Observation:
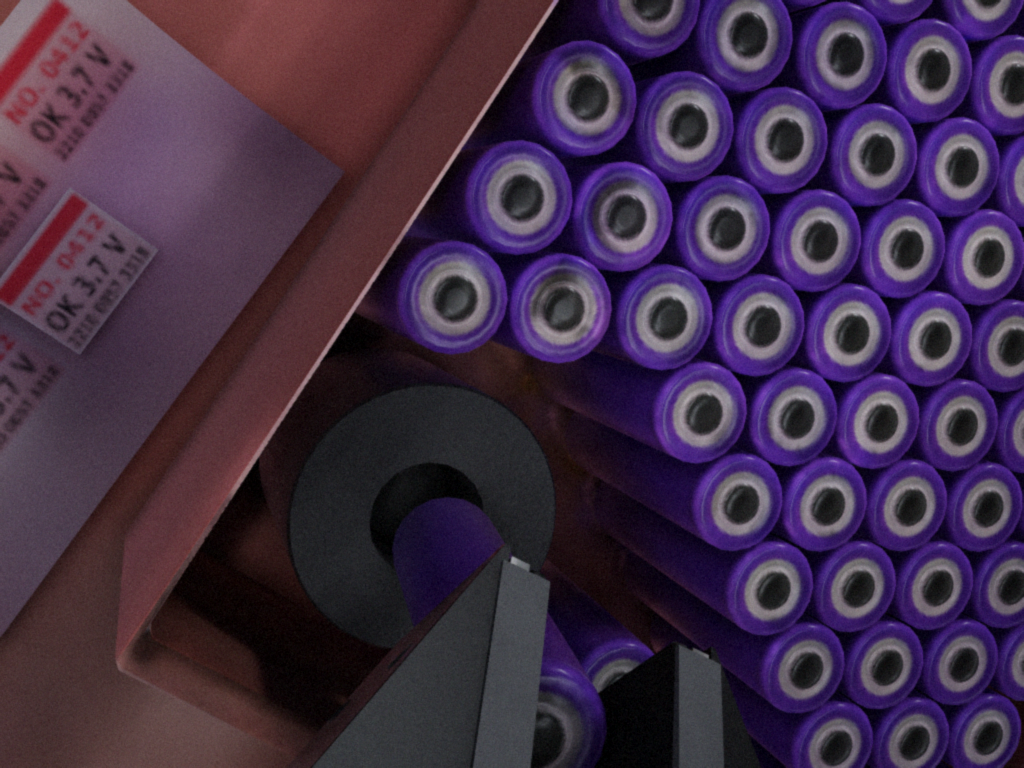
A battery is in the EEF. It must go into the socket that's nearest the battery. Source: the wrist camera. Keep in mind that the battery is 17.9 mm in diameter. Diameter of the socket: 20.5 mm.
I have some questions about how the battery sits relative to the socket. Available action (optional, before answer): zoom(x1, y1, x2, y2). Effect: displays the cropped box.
zoom(330, 400, 590, 660)
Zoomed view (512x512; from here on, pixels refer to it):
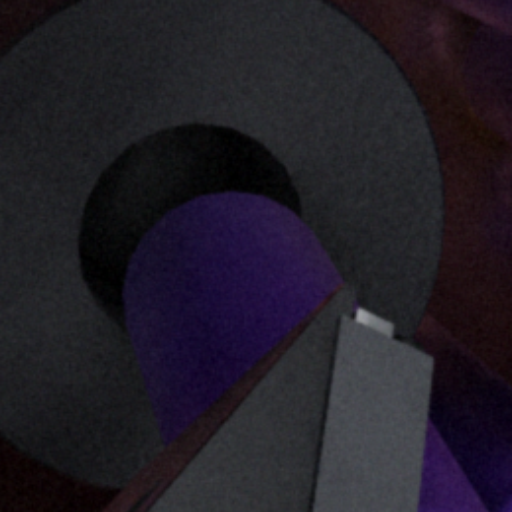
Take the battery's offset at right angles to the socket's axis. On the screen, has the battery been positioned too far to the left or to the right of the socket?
It has been positioned too far to the right.
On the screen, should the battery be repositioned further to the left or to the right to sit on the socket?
It should be repositioned further to the left.
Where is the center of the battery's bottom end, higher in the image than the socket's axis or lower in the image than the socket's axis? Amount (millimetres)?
Lower, 3.0 mm
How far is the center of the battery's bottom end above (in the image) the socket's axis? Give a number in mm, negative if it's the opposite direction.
-3.0
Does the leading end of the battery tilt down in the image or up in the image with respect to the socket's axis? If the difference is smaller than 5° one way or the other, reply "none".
none
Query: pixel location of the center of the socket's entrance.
[192, 236]
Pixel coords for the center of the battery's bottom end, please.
[224, 287]
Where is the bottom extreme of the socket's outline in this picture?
[193, 347]
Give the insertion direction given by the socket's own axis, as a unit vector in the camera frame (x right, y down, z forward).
[-0.32, -0.15, 0.94]
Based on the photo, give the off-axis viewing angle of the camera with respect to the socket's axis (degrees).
21°
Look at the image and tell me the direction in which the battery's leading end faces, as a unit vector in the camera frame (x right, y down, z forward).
[-0.22, -0.20, 0.96]
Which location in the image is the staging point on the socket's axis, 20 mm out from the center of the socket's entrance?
[252, 303]
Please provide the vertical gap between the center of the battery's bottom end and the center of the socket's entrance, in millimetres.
6.3 mm
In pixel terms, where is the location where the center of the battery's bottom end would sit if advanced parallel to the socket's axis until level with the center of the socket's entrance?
[206, 266]
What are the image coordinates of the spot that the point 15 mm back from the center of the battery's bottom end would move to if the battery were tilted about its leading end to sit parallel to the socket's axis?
[272, 341]
